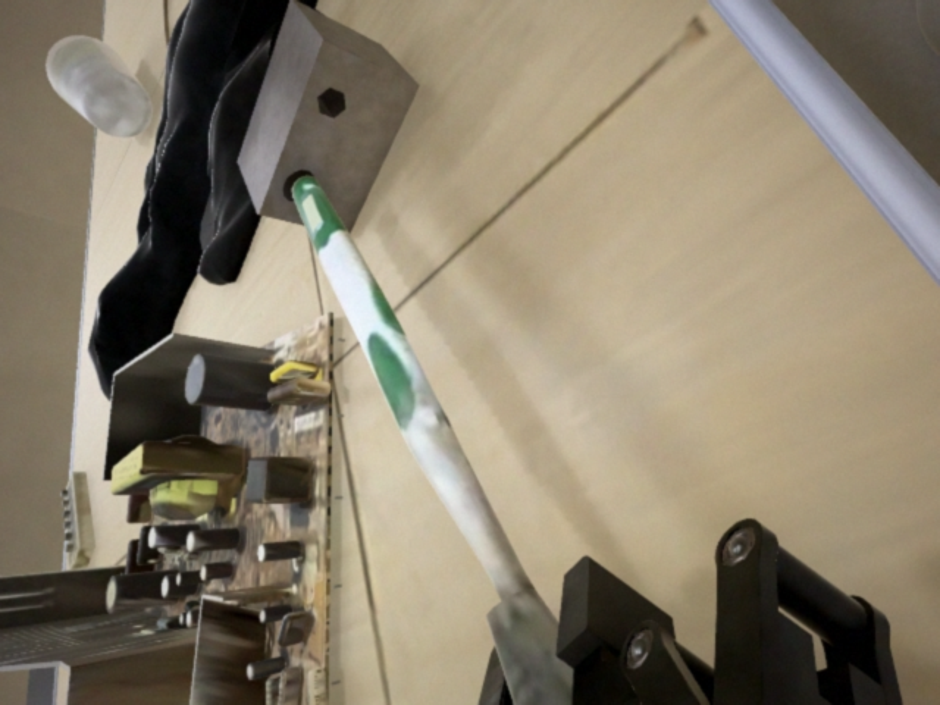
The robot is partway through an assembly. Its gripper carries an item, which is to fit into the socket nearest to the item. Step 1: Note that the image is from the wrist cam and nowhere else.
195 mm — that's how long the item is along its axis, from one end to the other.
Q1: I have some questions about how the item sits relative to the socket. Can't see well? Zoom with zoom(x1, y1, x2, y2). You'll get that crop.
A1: zoom(240, 130, 390, 280)
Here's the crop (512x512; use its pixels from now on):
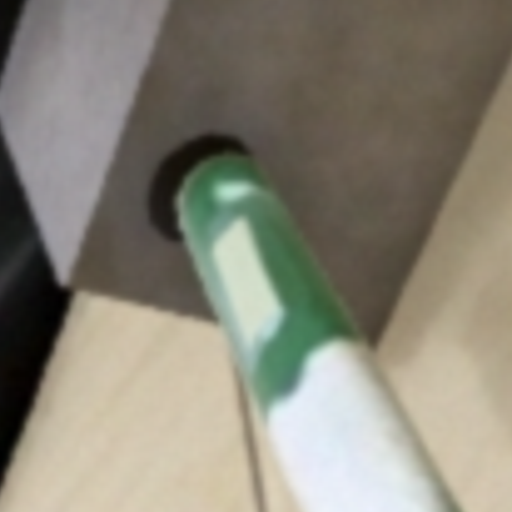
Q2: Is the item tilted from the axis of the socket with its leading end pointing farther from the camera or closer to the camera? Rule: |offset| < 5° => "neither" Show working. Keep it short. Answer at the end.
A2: If it were straight, the item would be seen about 32° from end-on
It's seen about 30° from end-on
Its tail end leans 32 - 30 = 2° closer to the camera, so its leading end points farther from the camera
Final answer: neither
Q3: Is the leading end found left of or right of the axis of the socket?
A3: Right
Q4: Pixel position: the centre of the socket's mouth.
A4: (201, 189)
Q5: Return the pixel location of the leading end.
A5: (221, 199)
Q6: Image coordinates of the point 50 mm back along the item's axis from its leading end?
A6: (359, 466)
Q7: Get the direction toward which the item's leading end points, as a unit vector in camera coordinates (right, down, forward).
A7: [-0.43, -0.66, 0.61]
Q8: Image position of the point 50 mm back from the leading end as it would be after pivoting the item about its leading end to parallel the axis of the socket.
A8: (362, 481)
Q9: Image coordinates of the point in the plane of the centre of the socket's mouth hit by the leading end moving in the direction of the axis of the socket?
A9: (208, 170)
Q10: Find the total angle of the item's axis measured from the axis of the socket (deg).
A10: 2°
